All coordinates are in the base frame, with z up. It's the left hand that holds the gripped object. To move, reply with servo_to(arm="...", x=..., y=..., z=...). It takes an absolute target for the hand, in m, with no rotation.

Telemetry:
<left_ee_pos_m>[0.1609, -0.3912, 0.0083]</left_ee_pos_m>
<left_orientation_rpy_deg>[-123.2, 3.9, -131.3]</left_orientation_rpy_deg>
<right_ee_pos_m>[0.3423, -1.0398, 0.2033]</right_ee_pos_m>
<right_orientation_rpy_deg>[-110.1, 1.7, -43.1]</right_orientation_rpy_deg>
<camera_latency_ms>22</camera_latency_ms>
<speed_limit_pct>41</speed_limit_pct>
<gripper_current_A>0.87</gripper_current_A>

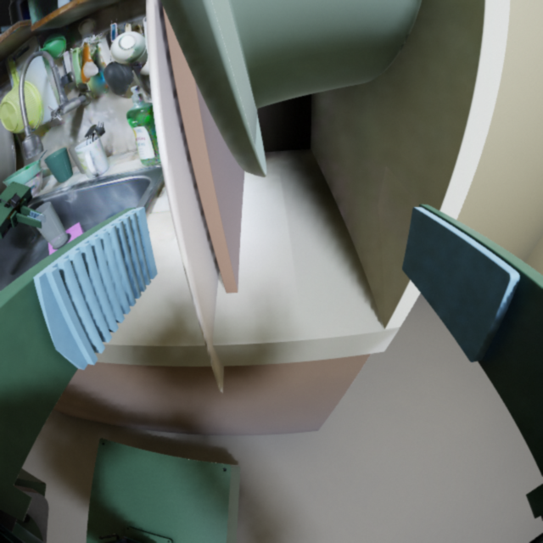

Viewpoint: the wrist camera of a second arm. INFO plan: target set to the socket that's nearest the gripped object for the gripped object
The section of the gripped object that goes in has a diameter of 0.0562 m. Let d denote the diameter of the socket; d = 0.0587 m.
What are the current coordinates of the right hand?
[0.3423, -1.0398, 0.2033]
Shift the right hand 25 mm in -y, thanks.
servo_to(arm="right", x=0.3423, y=-1.0648, z=0.2033)
